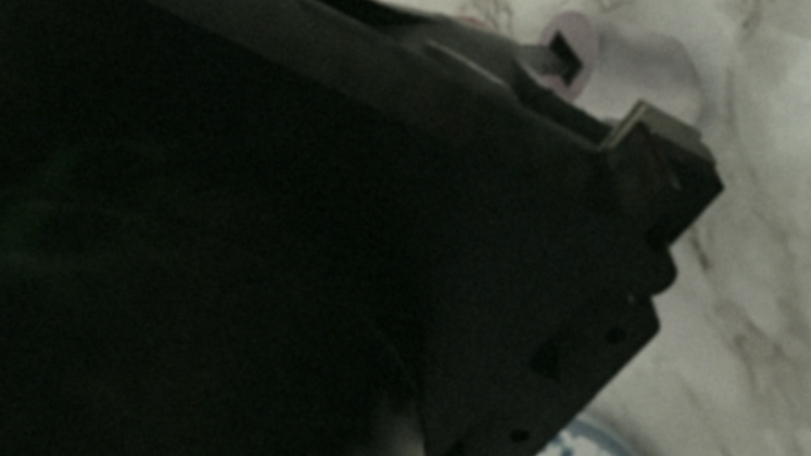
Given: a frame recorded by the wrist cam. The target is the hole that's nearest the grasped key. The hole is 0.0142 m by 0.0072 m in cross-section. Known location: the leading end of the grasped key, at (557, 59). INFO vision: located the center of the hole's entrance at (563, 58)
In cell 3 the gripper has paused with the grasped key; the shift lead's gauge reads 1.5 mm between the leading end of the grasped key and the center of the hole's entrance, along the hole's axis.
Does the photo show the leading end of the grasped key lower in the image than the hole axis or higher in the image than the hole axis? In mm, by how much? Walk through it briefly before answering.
Leading end at (557, 59), hole at (563, 58)
Gap along the axis ≈ 1.5 mm
Pushed straight in, it lands at (562, 60)
Its miss has a component of 2.9 px down in the image
Scale that way ≈ 3.63 px/mm
Offset = 2.9 / 3.63 = 0.8 mm
=> 0.8 mm lower
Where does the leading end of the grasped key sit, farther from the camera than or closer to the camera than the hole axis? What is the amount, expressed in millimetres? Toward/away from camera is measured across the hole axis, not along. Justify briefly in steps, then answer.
Leading end at (557, 59), hole at (563, 58)
Gap along the axis ≈ 1.5 mm
Pushed straight in, it lands at (562, 60)
Its miss has a component of 0.4 px farther from the camera
Scale that way ≈ 2.29 px/mm
Offset = 0.4 / 2.29 = 0.2 mm
=> 0.2 mm farther
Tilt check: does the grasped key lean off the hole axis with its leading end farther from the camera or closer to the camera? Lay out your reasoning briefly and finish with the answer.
If it were straight, the grasped key would be seen about 51° from end-on
It's seen about 30° from end-on
Its tail end leans 51 - 30 = 21° closer to the camera, so its leading end points farther from the camera
=> Farther
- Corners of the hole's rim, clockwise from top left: (558, 32), (580, 64), (567, 84), (546, 52)
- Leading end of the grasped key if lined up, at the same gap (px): (558, 57)
